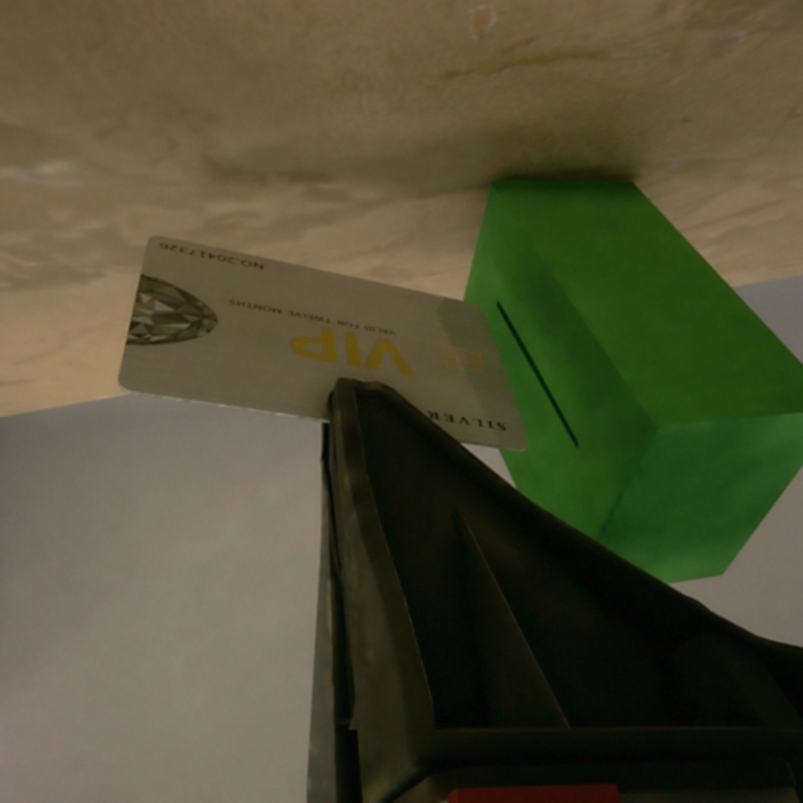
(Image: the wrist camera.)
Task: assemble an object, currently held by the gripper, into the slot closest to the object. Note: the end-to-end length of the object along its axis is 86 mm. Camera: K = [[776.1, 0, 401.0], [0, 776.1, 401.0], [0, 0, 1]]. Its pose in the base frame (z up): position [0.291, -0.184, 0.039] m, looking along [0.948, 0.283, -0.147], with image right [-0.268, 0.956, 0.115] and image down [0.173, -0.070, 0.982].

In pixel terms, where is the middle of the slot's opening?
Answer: (533, 366)
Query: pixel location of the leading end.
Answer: (503, 371)
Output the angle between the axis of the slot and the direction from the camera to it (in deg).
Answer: 64°
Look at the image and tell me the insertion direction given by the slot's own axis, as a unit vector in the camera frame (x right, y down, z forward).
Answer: [0.96, -0.07, 0.28]
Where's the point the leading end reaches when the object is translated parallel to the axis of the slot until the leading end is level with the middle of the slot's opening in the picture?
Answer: (543, 368)
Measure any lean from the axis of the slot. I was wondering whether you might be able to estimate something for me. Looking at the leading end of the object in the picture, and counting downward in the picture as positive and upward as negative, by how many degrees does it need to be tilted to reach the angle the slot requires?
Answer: -13°
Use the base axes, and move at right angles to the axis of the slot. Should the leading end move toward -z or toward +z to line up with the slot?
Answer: -z
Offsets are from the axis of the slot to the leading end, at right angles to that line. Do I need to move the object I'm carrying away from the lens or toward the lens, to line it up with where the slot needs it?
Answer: I need to move it away from the lens.
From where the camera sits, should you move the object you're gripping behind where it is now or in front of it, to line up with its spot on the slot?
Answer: Behind
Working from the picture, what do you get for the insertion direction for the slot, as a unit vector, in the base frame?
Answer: [0.00, 1.00, 0.00]
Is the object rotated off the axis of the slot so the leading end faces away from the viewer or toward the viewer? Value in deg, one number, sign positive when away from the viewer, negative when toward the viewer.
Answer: 1
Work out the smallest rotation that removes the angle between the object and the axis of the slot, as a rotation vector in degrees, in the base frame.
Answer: [-12, 0, 4]
